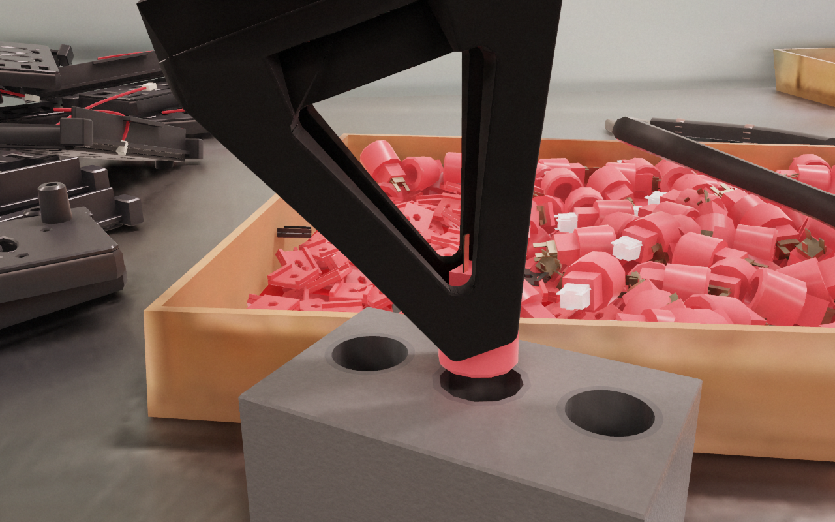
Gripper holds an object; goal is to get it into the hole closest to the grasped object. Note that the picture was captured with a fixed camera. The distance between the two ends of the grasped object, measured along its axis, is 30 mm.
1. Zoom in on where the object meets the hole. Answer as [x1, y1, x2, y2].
[420, 310, 570, 460]
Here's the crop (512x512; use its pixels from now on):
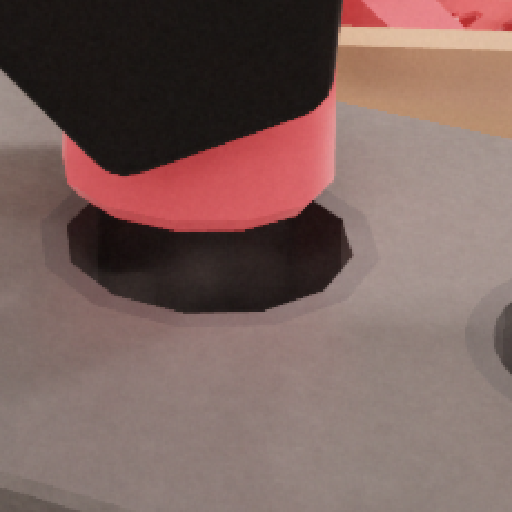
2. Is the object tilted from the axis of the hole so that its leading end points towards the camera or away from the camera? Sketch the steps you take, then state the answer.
If it were straight, the object would be seen about 62° from end-on
It's seen about 67° from end-on
Its top leans 67 - 62 = 5° away from the camera, so its leading end points towards the camera
Answer: Towards
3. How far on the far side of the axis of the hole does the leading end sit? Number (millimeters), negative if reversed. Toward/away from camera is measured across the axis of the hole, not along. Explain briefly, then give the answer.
Leading end at (196,180), hole at (208,240)
Gap along the axis ≈ 2.0 mm
Pushed straight in, it lands at (196,208)
Its miss has a component of 31.7 px away from the camera
Scale that way ≈ 7.61 px/mm
Offset = 31.7 / 7.61 = 4.2 mm
Answer: 4.2
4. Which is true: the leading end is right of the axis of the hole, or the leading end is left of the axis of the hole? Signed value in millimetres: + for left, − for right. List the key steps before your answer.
Leading end at (196,180), hole at (208,240)
Gap along the axis ≈ 2.0 mm
Pushed straight in, it lands at (196,208)
Its miss has a component of 12.8 px left
Scale that way ≈ 15.71 px/mm
Offset = 12.8 / 15.71 = 0.8 mm
Answer: 0.8
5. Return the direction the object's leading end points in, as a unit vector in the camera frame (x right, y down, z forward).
[0.00, 0.96, 0.28]
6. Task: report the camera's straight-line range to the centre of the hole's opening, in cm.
17.8 cm
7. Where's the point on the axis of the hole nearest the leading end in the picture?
(208,212)
